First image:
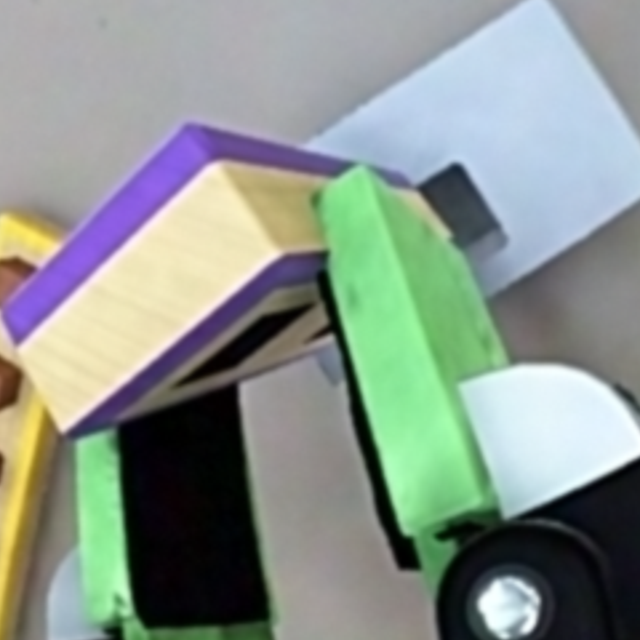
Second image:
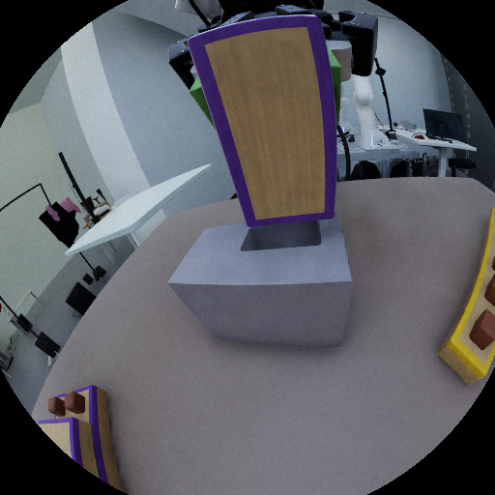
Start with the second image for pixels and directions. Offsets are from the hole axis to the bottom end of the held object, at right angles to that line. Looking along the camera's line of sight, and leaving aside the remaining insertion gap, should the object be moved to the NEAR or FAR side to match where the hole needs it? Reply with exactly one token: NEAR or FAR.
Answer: FAR

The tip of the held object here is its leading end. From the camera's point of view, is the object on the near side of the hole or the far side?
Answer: The near side.

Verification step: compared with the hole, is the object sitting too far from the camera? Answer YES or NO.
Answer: NO

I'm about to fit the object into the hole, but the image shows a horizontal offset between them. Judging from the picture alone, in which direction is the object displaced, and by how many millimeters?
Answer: Right, 5.4 mm.

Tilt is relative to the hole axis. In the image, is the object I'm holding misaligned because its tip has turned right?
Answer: No

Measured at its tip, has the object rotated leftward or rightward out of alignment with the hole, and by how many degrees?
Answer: Leftward, 4.4°

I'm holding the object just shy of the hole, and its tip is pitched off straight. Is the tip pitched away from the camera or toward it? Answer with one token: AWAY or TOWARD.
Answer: AWAY

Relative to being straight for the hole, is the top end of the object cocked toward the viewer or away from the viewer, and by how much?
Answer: Toward the viewer, 11.3°

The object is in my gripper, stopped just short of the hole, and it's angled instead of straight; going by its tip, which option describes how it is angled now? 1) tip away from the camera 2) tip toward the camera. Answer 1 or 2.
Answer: 1

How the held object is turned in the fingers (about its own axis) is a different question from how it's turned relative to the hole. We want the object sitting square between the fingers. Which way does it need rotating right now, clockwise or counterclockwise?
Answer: It needs rotating clockwise, by 9.0°.

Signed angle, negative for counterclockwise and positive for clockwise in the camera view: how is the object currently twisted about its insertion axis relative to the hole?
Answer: -7.8°

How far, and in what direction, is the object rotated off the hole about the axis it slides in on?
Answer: 7.8 degrees counterclockwise

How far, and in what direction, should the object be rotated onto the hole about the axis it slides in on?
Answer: 7.8 degrees clockwise
